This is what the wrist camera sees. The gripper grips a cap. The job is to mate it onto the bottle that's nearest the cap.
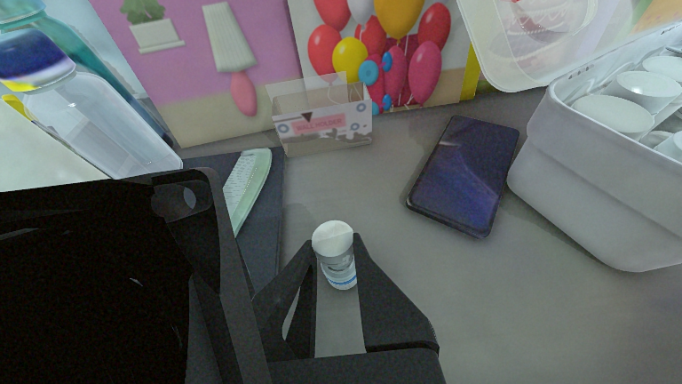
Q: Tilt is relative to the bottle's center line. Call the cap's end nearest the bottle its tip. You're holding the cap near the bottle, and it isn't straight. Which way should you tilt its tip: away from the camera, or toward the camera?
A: away
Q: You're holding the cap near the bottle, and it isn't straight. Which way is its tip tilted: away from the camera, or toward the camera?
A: toward
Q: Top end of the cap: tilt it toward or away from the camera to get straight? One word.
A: toward
